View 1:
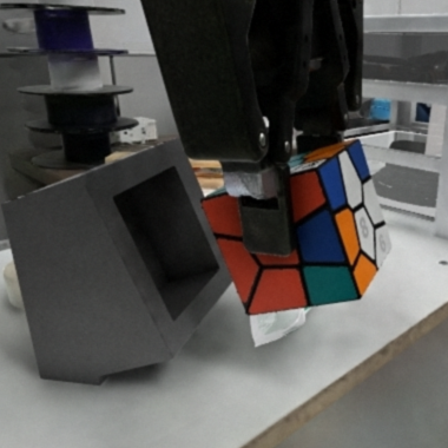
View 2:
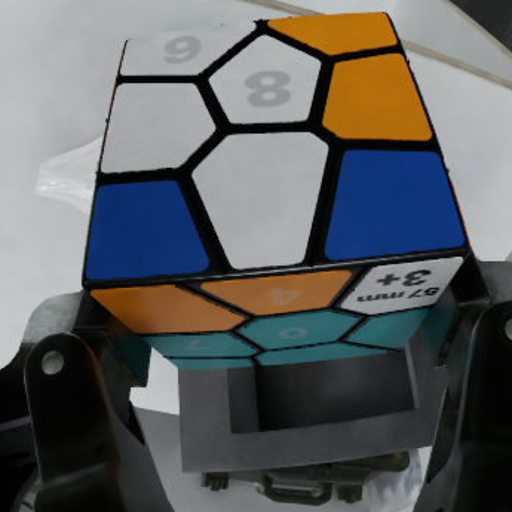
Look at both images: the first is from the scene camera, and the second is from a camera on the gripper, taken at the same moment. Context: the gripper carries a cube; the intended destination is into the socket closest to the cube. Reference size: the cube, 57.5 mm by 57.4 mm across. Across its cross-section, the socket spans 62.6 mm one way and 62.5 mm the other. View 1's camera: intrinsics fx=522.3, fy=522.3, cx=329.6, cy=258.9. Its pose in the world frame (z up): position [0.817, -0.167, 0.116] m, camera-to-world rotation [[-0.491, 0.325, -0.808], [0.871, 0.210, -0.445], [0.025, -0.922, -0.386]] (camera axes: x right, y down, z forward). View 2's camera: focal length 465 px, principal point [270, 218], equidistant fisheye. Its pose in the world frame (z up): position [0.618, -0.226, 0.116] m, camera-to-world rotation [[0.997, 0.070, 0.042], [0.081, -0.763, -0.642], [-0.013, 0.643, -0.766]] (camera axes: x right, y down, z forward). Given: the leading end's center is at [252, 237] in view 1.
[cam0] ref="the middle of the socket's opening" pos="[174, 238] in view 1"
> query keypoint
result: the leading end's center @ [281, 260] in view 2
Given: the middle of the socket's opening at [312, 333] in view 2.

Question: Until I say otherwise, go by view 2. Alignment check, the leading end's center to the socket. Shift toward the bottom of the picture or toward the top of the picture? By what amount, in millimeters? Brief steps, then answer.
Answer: Leading end at [281, 260], socket at [312, 333]
Gap along the axis ≈ 39.4 mm
Pushed straight in, it lands at [308, 304]
Its miss has a component of 29.3 px toward the top of the picture
Scale that way ≈ 2.78 px/mm
Offset = 29.3 / 2.78 = 10.5 mm
=> Down, 10.5 mm

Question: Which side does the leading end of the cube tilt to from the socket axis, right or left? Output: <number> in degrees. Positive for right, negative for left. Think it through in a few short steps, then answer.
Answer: Leading end at [281, 260]
50 mm back along its center line: [265, 143]
If it were straight, that would be at [216, 153]
The difference has a component of 48.4 px right
At about 5.34 px/mm, that's 48.4 / 5.34 = 9.1 mm
Its back end leans asin(9.1 / 50) = 10° that way, so its leading end points left
=> -10

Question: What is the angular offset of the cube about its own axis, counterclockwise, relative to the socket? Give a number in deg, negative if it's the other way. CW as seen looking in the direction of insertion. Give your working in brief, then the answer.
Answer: Across its leading end, its midline runs from [178, 269] to [385, 250]
Matched to the socket, that would run from [178, 271] to [385, 248]
So it's rolled about 1° clockwise
=> -1

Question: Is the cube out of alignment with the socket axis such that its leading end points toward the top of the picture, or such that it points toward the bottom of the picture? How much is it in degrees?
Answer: Down, 1 degree

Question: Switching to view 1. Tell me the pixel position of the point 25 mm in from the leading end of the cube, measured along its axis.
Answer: [296, 227]

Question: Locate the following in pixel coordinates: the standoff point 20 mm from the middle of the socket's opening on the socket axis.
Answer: [209, 227]

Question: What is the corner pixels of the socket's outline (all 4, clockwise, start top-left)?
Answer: [112, 197], [174, 165], [220, 268], [173, 322]

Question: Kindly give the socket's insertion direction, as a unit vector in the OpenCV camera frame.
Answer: [-0.93, 0.25, 0.26]

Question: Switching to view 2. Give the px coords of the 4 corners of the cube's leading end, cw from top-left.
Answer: [181, 184], [368, 166], [403, 351], [177, 371]

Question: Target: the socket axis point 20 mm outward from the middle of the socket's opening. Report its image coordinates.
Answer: [300, 317]

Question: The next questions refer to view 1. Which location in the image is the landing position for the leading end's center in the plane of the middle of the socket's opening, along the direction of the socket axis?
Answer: [182, 257]

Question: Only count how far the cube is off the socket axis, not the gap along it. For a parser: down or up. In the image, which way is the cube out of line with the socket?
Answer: down

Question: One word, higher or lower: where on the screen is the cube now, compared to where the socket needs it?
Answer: lower
